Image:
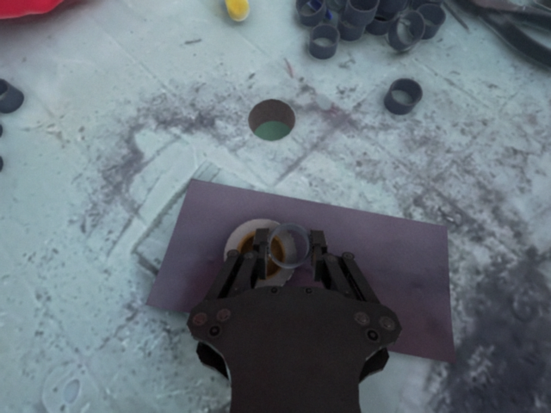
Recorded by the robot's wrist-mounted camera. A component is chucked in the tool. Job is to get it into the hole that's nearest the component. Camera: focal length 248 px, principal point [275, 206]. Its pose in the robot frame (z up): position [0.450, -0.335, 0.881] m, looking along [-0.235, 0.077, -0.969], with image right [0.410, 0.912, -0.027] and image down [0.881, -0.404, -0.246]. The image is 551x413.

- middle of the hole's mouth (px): [260, 254]
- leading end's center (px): [288, 247]
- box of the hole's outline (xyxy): [237, 232, 283, 278]
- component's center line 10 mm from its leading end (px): [289, 245]
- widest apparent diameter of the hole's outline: 46 px
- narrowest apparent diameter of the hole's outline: 45 px
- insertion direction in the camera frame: [0.03, 0.25, 0.97]
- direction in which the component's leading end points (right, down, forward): [0.01, 0.31, 0.95]
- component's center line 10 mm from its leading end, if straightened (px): [289, 246]
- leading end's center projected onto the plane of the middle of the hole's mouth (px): [288, 247]
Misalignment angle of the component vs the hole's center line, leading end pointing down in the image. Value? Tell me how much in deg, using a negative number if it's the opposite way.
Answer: +4
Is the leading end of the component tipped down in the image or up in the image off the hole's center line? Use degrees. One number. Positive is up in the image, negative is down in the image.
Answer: -4
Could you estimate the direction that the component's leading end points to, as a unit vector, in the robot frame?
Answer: [0.06, -0.04, -1.00]
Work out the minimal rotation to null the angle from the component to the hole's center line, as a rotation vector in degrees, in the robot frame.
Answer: [2, 3, 0]
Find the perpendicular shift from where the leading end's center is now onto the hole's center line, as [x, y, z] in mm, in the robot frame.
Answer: [-3.9, -20.8, 0.0]
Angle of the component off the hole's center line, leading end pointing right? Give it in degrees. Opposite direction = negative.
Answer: -1
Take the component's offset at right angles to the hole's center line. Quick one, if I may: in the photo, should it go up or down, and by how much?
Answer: Down, 5 mm
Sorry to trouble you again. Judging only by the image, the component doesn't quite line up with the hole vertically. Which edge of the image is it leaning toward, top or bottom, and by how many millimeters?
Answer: Top, 5 mm
